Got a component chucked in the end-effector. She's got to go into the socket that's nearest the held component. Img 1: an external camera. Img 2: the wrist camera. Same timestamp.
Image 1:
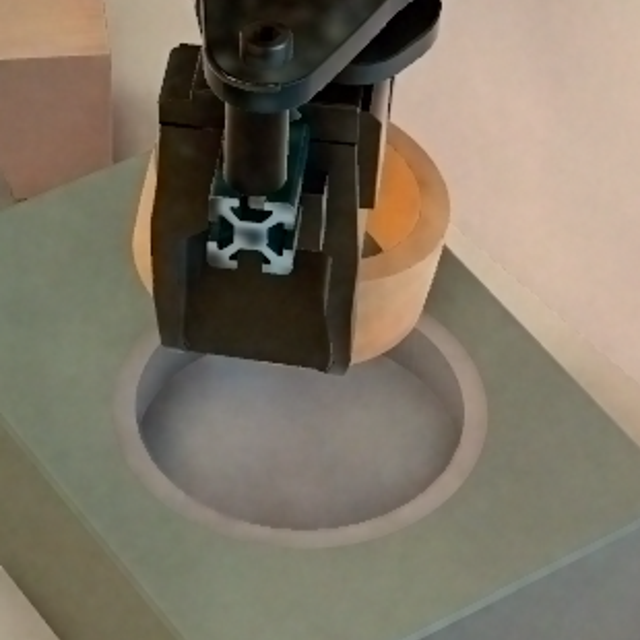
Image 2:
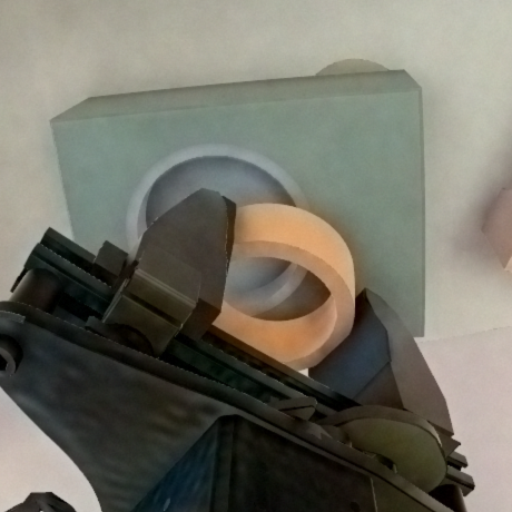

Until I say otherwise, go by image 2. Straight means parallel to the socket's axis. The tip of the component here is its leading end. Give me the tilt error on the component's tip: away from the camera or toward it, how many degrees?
Toward the camera, 11°
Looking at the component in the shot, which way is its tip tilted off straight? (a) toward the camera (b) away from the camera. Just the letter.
a
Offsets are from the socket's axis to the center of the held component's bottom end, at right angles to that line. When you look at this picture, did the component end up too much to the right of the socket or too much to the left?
right
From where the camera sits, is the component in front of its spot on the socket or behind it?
behind
